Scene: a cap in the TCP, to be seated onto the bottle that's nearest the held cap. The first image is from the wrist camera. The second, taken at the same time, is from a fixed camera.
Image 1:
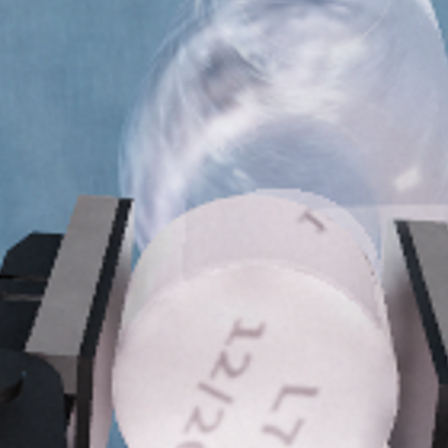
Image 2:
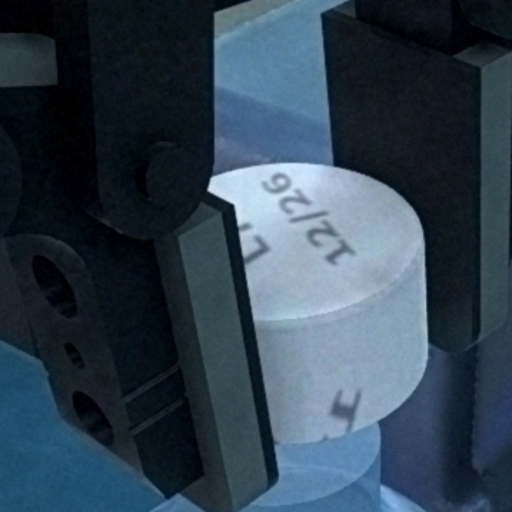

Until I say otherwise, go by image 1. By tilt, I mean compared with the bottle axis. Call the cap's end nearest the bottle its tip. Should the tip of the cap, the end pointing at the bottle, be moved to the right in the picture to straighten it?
Yes
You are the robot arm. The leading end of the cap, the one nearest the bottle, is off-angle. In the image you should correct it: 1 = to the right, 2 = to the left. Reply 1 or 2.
1
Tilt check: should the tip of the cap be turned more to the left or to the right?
right
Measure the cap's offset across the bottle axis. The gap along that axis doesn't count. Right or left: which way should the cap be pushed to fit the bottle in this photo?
It should be pushed to the right.
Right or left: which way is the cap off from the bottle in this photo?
It's off to the left.
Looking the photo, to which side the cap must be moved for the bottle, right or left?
Right
